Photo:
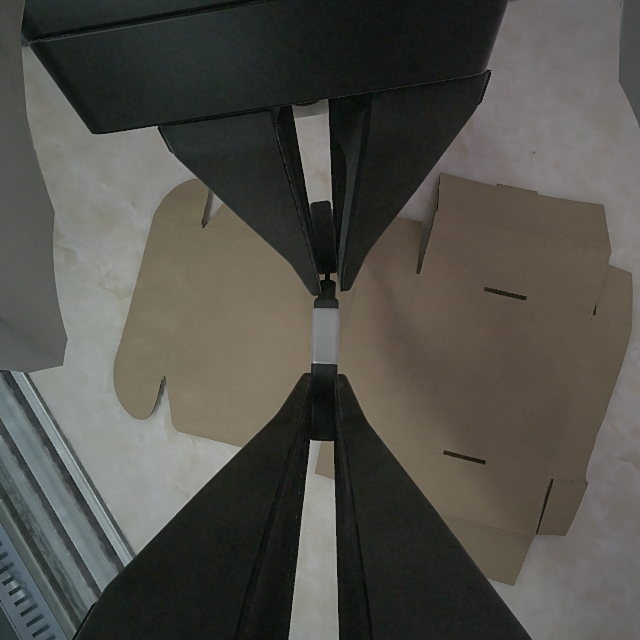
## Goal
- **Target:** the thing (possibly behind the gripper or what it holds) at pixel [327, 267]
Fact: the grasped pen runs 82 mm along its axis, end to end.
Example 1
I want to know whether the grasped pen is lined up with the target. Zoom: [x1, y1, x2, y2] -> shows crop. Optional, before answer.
[270, 250, 370, 350]
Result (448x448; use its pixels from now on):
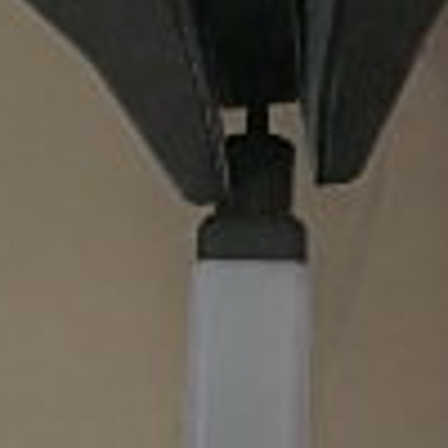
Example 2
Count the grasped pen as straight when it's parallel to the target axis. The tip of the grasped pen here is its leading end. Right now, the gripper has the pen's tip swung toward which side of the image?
Right
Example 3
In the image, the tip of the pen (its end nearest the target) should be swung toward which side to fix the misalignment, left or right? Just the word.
left
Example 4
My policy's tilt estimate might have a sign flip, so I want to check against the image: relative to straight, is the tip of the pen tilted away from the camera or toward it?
The tip is tilted toward the camera.
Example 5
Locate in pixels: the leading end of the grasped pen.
[258, 96]
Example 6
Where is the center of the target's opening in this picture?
[258, 79]
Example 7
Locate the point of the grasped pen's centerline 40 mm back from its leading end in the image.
[247, 424]
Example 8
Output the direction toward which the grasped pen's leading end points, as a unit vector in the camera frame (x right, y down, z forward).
[0.04, -0.97, 0.24]
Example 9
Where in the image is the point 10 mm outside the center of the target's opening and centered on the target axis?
[268, 152]
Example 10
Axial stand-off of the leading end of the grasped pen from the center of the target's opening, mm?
2 mm
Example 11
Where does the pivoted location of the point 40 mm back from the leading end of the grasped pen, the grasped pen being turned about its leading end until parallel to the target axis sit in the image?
[297, 418]
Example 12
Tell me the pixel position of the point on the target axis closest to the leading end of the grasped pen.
[260, 94]
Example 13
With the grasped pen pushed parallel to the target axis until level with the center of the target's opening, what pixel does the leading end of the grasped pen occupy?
[256, 81]
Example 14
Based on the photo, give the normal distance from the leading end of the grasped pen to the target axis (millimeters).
1 mm
